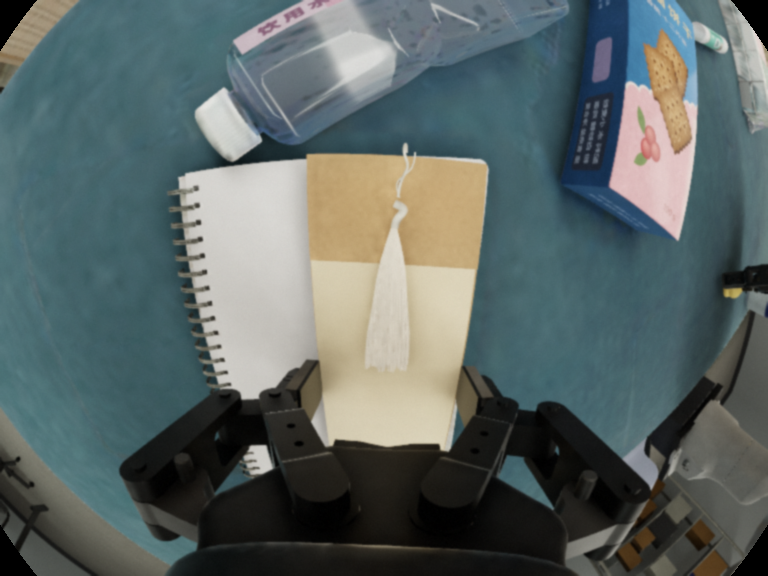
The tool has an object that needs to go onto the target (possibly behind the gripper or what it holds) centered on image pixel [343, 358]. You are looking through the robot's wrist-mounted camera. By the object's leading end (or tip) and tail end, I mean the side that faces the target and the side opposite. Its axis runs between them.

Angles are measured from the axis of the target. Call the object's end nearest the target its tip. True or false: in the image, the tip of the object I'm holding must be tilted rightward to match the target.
False

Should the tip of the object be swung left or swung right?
It should be swung left.

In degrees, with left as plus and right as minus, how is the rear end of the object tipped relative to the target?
+13°

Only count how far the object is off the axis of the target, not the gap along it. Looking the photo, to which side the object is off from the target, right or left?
Right

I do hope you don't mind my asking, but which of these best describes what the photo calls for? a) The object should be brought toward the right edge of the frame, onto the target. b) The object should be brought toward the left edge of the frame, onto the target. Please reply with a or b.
b

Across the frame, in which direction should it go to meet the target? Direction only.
left

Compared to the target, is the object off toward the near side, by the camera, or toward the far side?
Toward the far side, 3.4 mm.

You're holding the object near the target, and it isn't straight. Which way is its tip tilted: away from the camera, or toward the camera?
toward
